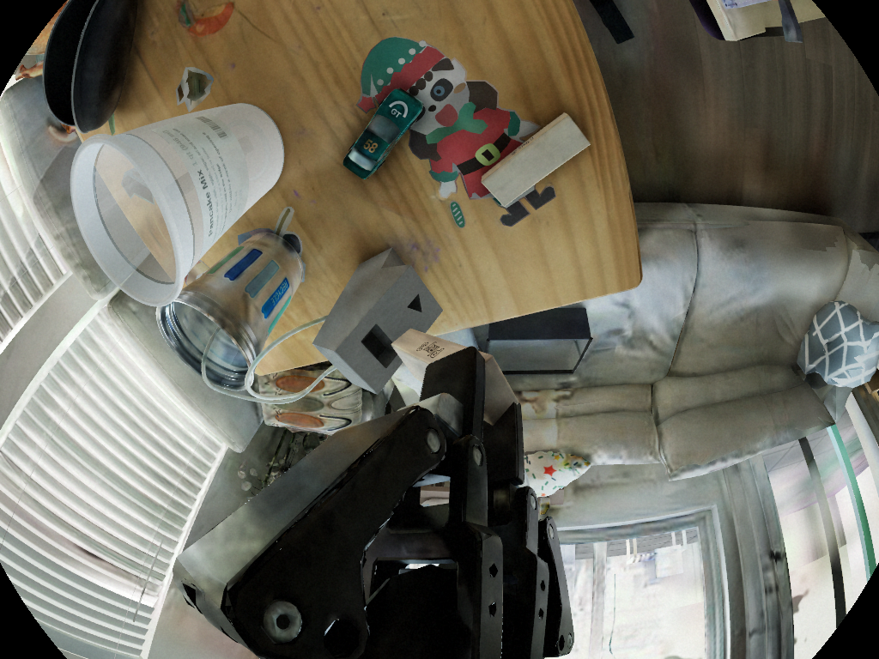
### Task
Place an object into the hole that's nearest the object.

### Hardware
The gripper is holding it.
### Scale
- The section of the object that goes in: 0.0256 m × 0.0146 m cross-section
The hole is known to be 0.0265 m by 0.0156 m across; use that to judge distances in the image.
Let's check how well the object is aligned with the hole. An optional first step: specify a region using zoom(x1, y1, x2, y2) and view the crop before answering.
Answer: zoom(260, 160, 590, 490)
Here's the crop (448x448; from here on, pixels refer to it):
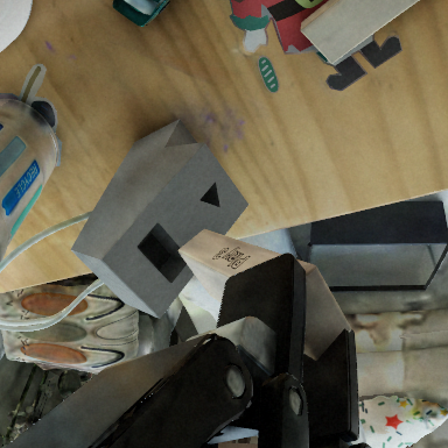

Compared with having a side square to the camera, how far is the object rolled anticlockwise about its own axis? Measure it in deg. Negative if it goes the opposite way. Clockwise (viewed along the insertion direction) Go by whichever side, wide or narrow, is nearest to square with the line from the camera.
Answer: -26

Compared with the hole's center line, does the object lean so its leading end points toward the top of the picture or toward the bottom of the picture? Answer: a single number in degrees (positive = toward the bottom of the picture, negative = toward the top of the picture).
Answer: -6

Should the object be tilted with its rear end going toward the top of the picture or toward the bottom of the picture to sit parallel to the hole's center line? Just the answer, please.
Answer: up

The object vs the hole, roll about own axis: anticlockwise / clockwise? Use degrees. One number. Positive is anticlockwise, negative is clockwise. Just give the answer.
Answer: -7

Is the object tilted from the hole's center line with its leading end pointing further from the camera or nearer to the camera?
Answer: further

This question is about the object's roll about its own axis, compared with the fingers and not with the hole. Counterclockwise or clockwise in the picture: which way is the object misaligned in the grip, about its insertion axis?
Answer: clockwise

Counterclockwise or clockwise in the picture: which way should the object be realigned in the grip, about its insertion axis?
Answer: counterclockwise

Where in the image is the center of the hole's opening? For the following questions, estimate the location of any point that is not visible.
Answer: x=164, y=253

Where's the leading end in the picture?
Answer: x=207, y=263

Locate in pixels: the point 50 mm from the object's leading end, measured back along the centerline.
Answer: x=269, y=293

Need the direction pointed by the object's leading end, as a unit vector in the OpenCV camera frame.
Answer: [-0.46, -0.13, 0.88]

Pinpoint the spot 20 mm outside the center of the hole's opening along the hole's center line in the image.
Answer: x=188, y=258

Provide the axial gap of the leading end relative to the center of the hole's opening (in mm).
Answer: 33.8 mm

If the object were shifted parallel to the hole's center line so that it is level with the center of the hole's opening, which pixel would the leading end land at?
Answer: x=164, y=253
